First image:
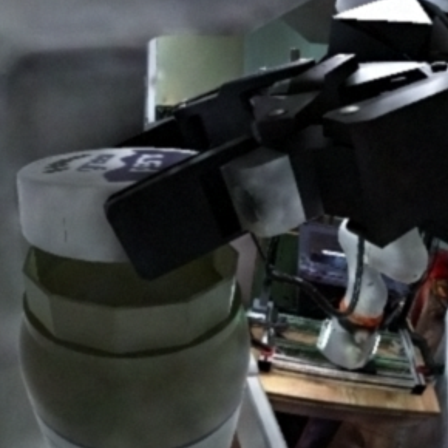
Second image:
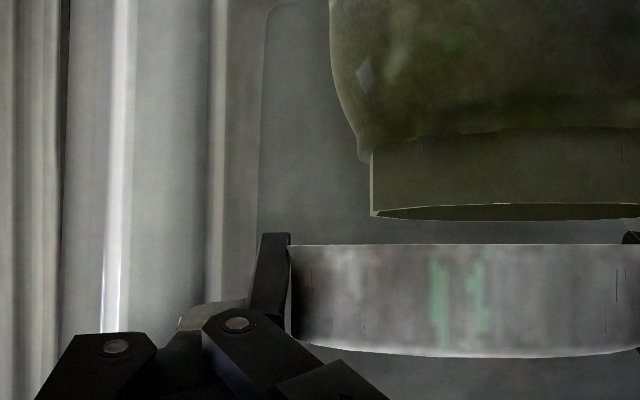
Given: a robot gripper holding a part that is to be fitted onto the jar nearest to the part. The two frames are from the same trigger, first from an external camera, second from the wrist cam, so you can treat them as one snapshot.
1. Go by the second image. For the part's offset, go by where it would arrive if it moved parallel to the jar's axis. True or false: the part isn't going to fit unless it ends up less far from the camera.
False
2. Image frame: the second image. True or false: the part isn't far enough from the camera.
True
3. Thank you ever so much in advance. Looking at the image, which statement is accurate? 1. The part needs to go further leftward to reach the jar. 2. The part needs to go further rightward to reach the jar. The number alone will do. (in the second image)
2
